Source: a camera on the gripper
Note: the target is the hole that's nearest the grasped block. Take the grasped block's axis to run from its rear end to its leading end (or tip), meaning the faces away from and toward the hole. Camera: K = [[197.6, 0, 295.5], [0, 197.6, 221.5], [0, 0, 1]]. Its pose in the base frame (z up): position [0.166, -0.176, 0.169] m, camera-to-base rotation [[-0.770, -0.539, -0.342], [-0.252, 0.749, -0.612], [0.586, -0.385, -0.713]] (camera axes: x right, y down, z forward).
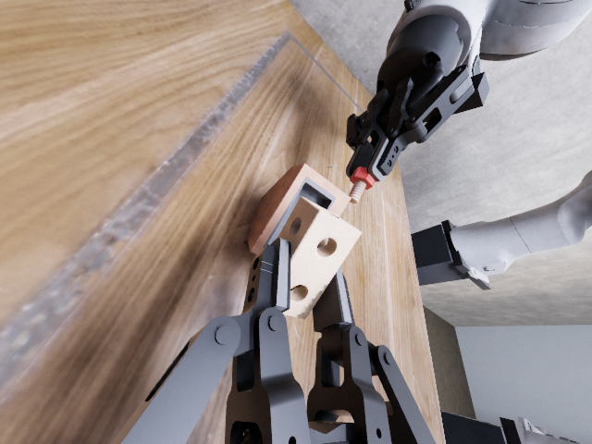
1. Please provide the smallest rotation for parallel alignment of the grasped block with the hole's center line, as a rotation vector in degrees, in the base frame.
[8, 5, -4]
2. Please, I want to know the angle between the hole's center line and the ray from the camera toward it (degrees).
21
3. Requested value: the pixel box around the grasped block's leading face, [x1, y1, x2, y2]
[254, 195, 336, 287]
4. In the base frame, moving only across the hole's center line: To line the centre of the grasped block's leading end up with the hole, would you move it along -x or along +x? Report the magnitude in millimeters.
8.9 mm -x
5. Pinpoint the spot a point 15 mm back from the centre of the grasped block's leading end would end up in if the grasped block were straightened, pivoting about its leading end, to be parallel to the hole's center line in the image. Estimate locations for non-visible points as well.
(303, 253)
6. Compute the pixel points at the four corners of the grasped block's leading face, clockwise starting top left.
(300, 195), (336, 215), (292, 287), (254, 276)
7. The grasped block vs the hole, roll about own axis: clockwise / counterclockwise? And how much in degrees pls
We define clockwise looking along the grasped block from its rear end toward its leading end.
5 degrees counterclockwise
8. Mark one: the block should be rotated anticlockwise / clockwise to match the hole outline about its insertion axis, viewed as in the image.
clockwise
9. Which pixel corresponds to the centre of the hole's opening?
(300, 222)
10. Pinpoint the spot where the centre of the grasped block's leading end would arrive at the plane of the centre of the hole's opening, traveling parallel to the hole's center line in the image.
(282, 231)
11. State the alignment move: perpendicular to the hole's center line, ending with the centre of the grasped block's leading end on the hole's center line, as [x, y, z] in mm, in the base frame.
[-8.9, -12.4, 10.2]
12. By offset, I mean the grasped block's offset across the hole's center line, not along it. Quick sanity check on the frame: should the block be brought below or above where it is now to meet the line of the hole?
Above
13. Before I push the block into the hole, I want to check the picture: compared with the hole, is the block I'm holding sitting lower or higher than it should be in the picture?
lower
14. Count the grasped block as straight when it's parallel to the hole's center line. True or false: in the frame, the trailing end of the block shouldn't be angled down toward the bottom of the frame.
True
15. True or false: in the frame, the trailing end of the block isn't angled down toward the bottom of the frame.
False
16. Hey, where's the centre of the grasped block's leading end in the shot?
(296, 245)
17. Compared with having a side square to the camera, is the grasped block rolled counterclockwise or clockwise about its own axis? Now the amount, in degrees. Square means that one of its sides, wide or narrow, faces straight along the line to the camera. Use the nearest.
31 degrees counterclockwise
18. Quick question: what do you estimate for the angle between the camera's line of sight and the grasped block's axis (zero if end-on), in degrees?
33
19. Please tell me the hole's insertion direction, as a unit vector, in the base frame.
[0.00, -0.64, -0.77]
